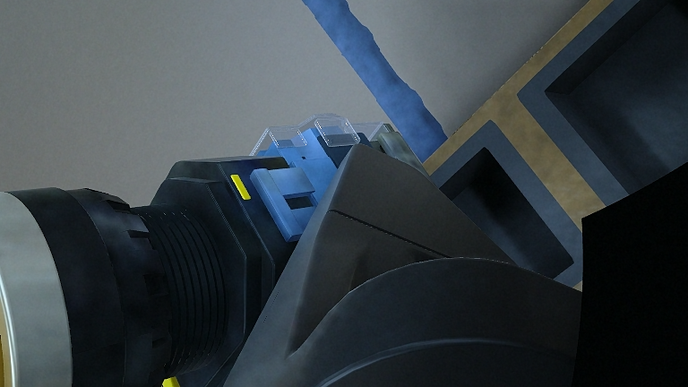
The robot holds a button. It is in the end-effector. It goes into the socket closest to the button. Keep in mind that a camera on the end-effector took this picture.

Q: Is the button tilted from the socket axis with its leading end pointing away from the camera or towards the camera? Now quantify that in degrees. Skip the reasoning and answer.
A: Towards, 9.9°
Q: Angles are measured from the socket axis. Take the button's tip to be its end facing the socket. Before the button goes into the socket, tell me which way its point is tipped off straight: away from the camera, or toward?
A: Toward
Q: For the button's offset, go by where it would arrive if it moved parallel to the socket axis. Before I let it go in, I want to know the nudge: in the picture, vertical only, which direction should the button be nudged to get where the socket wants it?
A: Down
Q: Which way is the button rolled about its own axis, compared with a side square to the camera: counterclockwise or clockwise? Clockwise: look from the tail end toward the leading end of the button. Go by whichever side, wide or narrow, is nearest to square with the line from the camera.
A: Counterclockwise
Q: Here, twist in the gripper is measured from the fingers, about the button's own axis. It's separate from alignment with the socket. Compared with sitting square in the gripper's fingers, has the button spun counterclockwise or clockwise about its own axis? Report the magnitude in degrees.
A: Clockwise, 5.7°
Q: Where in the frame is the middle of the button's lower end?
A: [377, 242]
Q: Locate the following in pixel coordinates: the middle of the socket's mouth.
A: [460, 259]
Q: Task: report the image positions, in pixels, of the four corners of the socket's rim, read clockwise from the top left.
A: [365, 257], [484, 145], [575, 262], [437, 367]
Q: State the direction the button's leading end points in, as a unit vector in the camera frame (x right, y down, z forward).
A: [0.72, -0.10, 0.69]
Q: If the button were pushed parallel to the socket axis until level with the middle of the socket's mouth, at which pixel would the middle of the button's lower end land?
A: [455, 227]
